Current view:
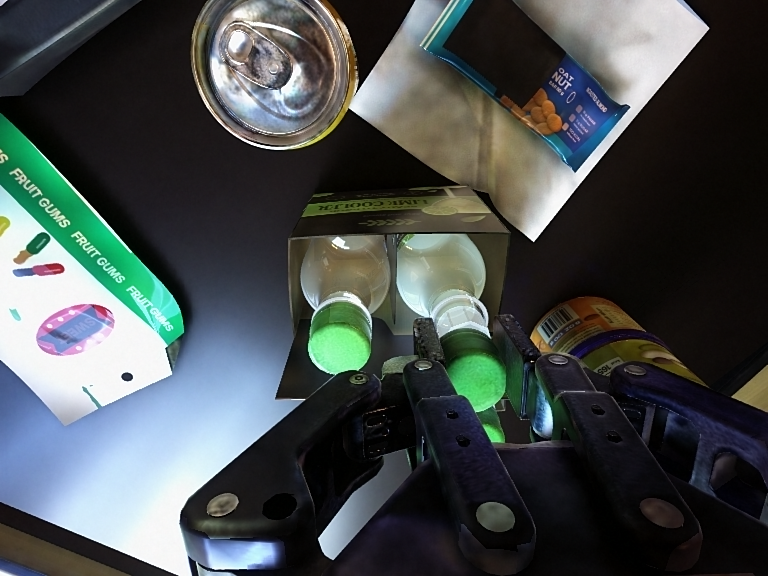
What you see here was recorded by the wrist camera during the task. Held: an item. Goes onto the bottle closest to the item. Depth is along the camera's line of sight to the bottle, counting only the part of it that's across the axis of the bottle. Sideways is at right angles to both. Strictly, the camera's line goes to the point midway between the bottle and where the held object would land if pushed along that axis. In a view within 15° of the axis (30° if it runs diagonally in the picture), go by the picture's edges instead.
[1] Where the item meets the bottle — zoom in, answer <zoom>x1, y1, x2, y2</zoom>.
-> <zoom>390, 290, 520, 420</zoom>
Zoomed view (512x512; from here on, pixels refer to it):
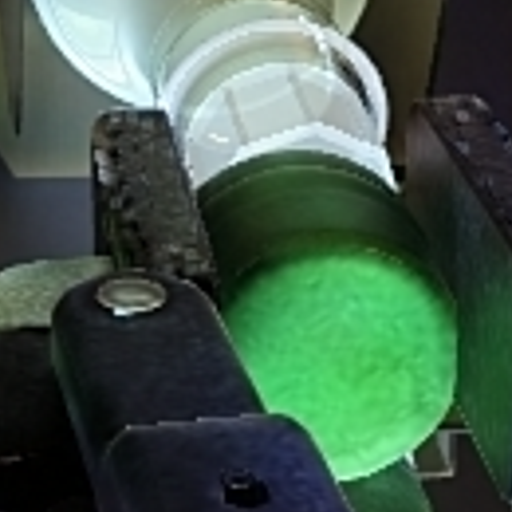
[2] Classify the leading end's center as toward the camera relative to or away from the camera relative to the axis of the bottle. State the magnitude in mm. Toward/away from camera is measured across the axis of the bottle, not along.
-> 2.6 mm toward
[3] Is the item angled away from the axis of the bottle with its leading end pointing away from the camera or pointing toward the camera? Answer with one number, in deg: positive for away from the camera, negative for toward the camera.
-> 7
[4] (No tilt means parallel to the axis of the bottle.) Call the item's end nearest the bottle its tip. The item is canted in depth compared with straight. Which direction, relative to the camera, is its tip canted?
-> Away from the camera
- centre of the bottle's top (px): [303, 210]
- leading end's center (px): [289, 272]
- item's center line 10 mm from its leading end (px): [309, 323]
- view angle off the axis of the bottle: 34°
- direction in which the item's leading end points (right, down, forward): [-0.01, -0.31, 0.95]
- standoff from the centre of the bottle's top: 13.0 mm
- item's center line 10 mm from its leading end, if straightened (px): [311, 334]
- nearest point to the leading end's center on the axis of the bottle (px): [331, 281]
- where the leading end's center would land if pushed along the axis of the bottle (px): [264, 201]
